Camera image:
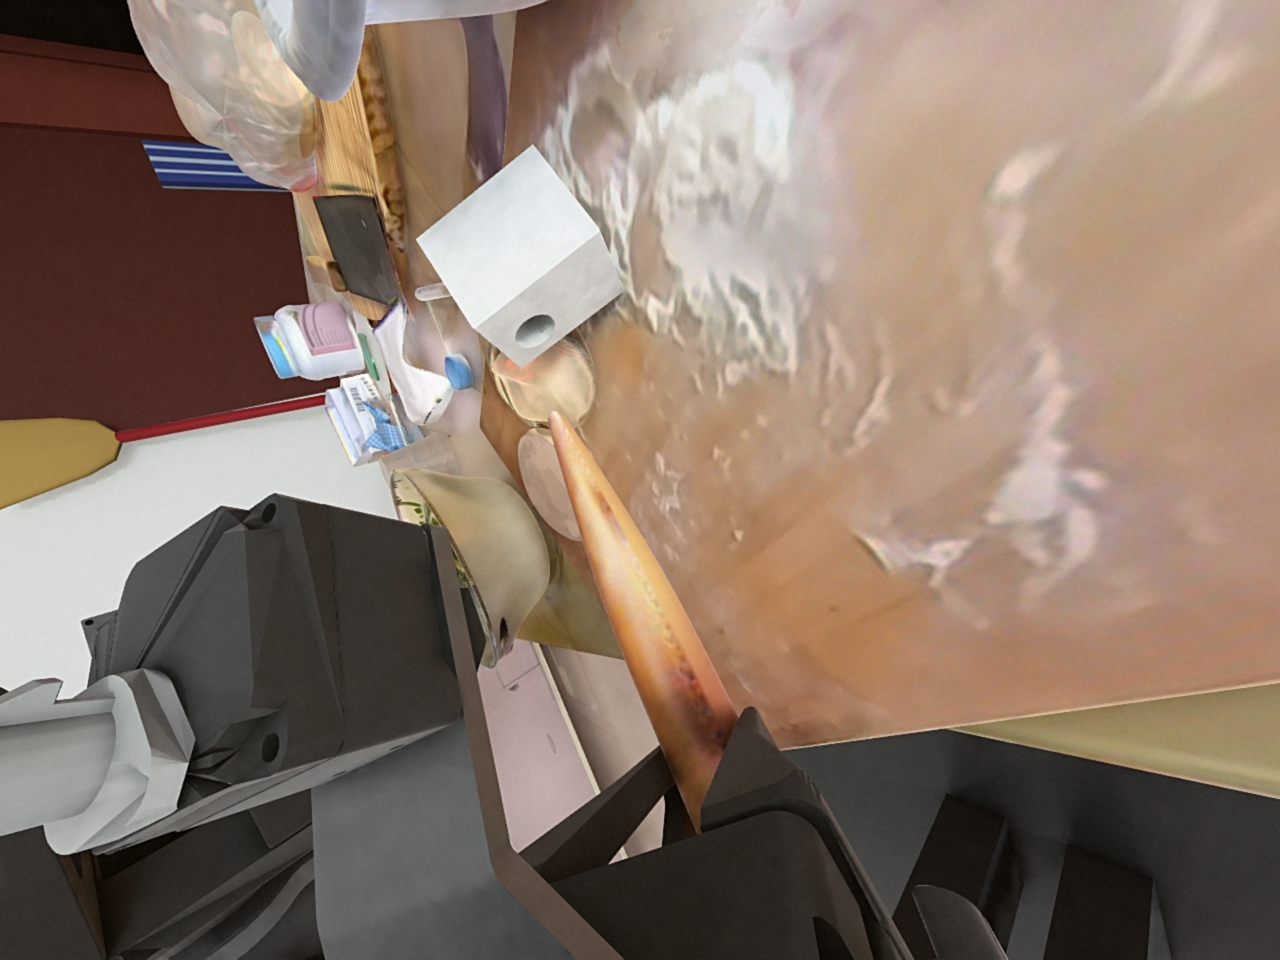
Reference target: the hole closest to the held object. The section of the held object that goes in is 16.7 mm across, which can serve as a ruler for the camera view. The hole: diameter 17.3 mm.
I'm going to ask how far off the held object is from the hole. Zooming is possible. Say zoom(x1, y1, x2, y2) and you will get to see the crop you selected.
zoom(360, 230, 700, 570)
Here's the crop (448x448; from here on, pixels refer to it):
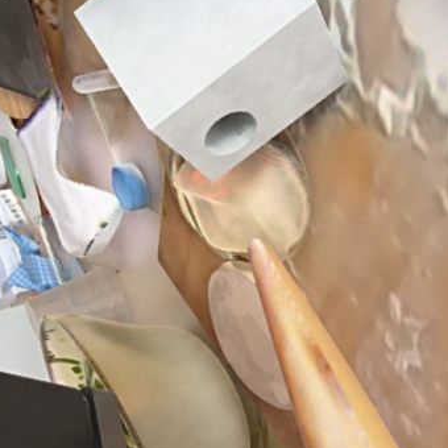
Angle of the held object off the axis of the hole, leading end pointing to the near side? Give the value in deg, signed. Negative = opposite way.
1
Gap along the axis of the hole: 34 mm
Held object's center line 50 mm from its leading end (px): [328, 400]
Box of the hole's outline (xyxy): [204, 111, 256, 155]
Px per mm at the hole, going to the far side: 2.1
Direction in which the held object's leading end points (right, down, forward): [-0.43, -0.88, 0.22]
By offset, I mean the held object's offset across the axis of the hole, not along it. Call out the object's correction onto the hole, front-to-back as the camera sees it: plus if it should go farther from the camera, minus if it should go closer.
+2 mm
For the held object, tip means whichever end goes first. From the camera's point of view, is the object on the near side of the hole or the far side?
The near side.
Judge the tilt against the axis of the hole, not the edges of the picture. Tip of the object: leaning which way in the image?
Right
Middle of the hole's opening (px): [231, 134]
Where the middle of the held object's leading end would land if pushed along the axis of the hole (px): [196, 152]
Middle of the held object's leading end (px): [254, 241]
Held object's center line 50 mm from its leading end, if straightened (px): [350, 386]
